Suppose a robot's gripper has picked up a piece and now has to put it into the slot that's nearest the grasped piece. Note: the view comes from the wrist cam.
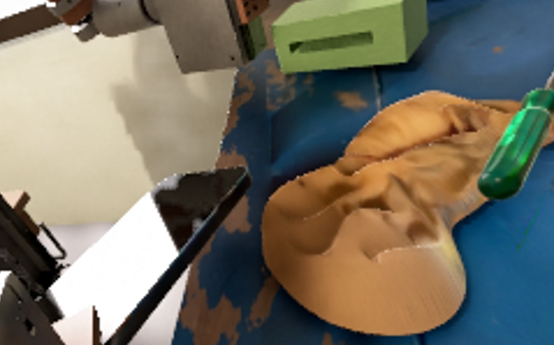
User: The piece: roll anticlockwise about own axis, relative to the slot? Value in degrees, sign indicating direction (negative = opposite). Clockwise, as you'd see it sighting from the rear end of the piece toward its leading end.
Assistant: +6
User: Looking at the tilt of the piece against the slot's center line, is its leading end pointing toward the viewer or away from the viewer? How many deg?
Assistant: Away, 15 deg
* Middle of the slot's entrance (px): (328, 43)
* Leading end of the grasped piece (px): (208, 176)
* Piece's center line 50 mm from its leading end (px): (171, 217)
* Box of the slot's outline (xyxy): [288, 30, 373, 54]
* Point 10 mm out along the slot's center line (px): (322, 49)
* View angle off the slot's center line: 36 deg
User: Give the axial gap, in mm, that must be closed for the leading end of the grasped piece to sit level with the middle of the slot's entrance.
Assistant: Hard to tell from this far: roughly 154 to 196 mm. A closer look would settle it.
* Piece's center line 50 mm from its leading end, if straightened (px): (164, 225)
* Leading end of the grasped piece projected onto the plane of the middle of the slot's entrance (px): (328, 44)
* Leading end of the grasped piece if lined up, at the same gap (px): (208, 176)
